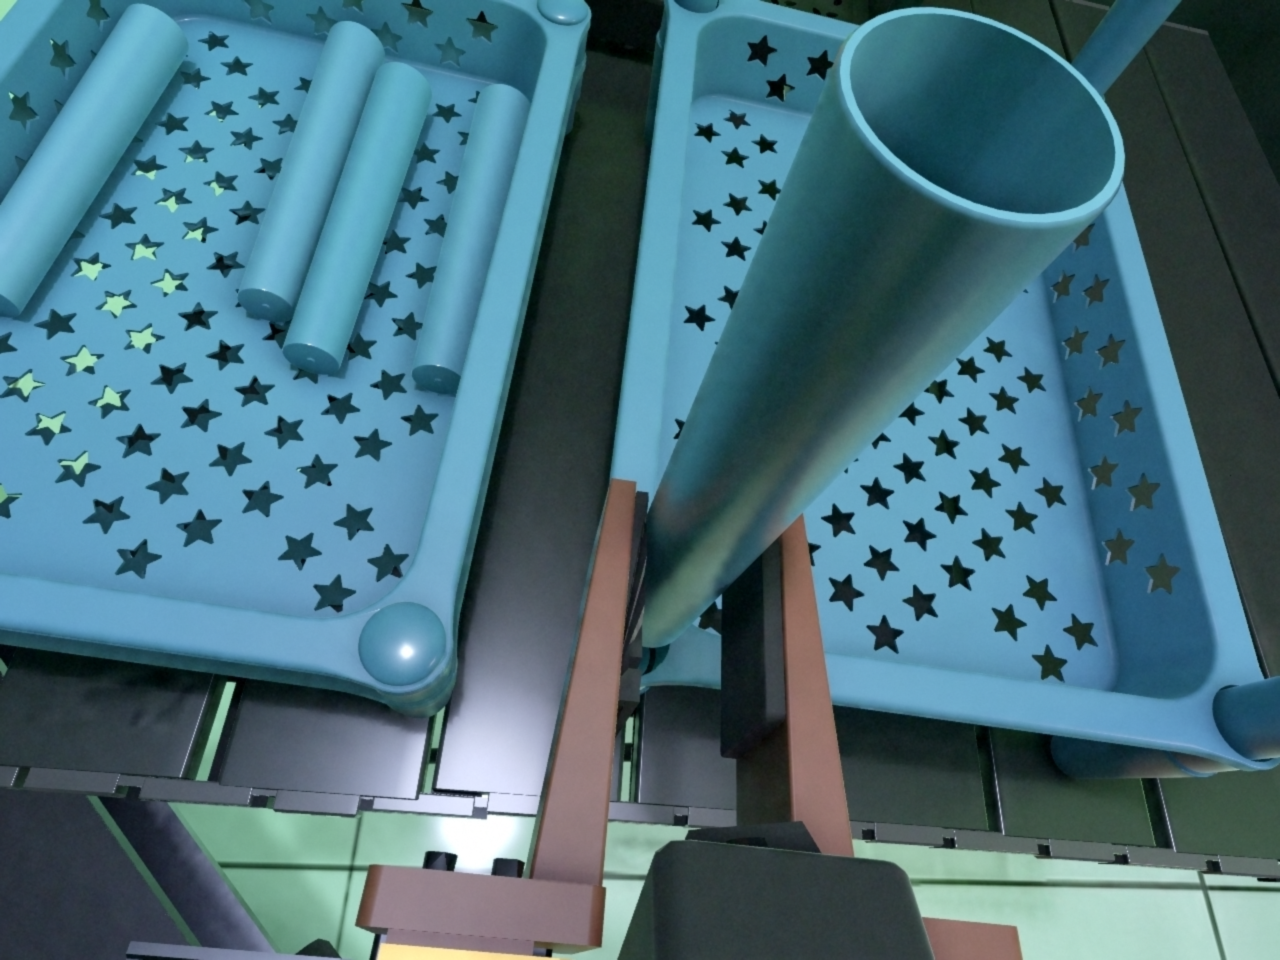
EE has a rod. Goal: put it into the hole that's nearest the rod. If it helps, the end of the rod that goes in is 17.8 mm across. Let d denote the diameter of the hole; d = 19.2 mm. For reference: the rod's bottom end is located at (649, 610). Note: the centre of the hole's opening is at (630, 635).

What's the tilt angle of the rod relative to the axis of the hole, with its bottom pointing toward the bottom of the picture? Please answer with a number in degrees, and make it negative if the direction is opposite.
-1
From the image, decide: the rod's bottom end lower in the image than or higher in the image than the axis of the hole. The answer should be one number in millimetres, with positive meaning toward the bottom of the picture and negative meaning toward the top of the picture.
-2
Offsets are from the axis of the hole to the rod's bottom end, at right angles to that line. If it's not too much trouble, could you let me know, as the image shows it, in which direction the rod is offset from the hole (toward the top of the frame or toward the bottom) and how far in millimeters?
Toward the top of the frame, 2 mm
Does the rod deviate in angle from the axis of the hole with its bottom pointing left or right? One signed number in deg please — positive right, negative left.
0
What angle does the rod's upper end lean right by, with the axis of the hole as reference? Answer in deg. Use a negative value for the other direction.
0
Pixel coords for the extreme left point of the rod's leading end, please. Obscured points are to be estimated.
(610, 608)
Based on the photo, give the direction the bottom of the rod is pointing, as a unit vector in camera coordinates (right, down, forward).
[-0.17, 0.42, 0.89]
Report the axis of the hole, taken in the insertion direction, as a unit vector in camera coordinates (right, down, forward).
[-0.17, 0.44, 0.88]
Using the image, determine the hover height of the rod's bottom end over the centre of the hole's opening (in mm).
13
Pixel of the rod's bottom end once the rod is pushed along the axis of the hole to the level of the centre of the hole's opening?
(639, 625)
